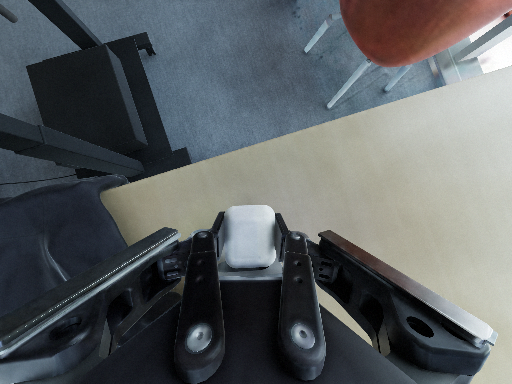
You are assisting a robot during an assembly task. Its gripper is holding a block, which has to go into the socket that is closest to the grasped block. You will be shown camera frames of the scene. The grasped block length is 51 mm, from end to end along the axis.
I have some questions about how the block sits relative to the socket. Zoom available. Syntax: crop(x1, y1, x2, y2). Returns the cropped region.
crop(180, 170, 310, 300)
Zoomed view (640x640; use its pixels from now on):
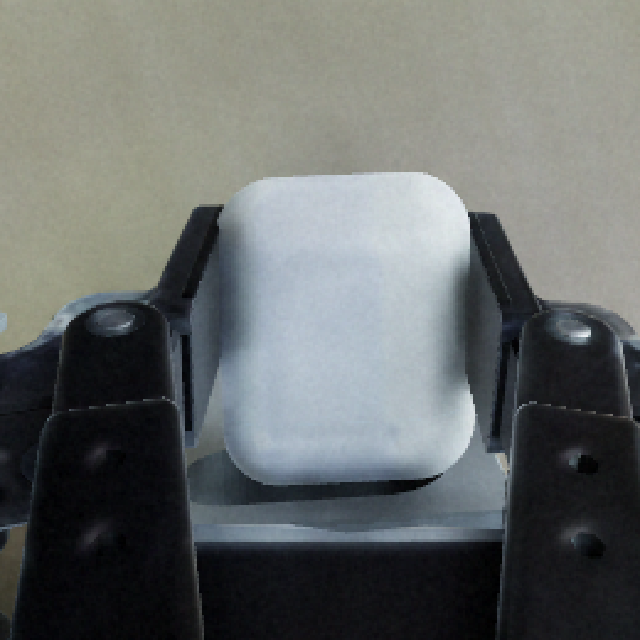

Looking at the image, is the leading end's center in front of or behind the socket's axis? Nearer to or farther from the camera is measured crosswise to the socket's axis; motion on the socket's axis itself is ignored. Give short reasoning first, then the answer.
Leading end at (350, 470), socket at (312, 468)
Gap along the axis ≈ 1.1 mm
Pushed straight in, it lands at (350, 477)
Its miss has a component of 12.6 px toward the viewer
Scale that way ≈ 2.25 px/mm
Offset = 12.6 / 2.25 = 5.6 mm
=> In front

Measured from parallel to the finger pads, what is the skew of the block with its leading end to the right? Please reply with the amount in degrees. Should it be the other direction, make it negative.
4

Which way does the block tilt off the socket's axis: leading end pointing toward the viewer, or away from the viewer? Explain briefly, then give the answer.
If it were straight, the block would be seen about 69° from end-on
It's seen about 60° from end-on
Its tail end leans 69 - 60 = 9° toward the viewer, so its leading end points away from the viewer
=> Away

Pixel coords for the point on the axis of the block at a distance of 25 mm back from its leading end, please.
(344, 329)

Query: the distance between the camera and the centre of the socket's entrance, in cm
15.5 cm

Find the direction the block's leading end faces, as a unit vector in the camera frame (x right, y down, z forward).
[0.03, 1.00, 0.09]

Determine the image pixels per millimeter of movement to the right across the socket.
5.7

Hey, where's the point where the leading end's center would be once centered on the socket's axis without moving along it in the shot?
(312, 461)
